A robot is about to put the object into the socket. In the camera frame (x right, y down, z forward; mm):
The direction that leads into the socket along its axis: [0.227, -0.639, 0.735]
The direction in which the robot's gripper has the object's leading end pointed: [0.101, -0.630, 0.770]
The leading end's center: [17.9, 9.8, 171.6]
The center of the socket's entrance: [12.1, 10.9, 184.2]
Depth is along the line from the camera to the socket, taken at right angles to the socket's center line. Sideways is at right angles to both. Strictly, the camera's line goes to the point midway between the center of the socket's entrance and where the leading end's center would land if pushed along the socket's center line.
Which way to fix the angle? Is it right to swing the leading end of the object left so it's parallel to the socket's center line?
no
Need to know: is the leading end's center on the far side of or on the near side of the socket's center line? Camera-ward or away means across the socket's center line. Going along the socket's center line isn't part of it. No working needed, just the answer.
near side
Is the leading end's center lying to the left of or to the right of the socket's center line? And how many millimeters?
right, 6.6 mm
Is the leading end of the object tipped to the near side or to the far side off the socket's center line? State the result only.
far side
